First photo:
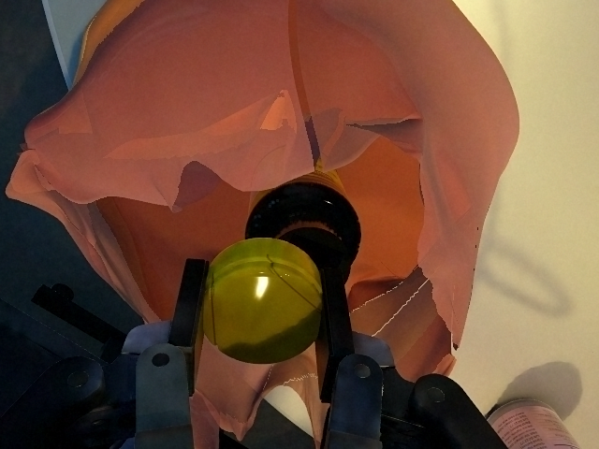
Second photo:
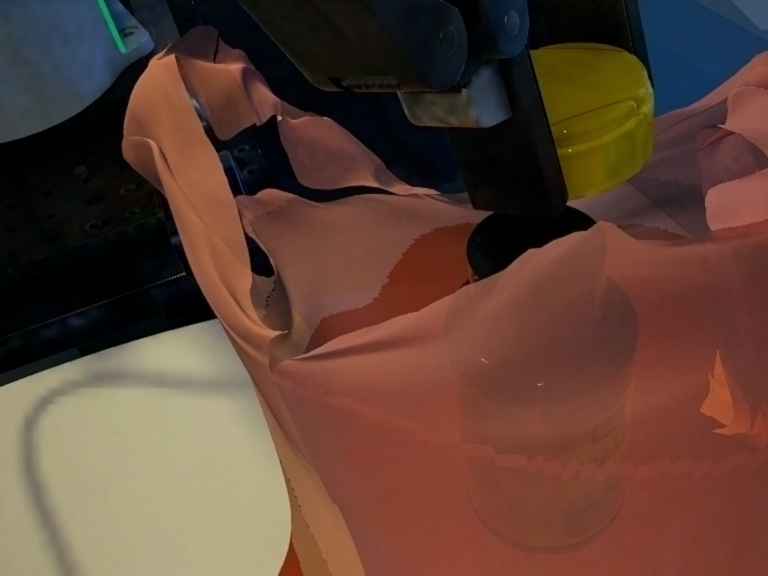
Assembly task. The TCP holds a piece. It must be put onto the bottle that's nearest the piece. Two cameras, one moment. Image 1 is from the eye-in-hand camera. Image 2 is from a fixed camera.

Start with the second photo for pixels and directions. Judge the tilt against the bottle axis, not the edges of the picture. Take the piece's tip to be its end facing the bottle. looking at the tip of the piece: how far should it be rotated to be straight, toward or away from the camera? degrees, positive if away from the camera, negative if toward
+4°

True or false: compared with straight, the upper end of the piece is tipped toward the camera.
False

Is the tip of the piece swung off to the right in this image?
Yes.

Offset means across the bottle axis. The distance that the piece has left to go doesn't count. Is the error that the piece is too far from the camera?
Yes

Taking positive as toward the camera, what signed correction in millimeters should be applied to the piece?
+14.8 mm

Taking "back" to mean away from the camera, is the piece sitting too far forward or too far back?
too far back

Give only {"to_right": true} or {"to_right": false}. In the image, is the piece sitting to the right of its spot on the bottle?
{"to_right": true}
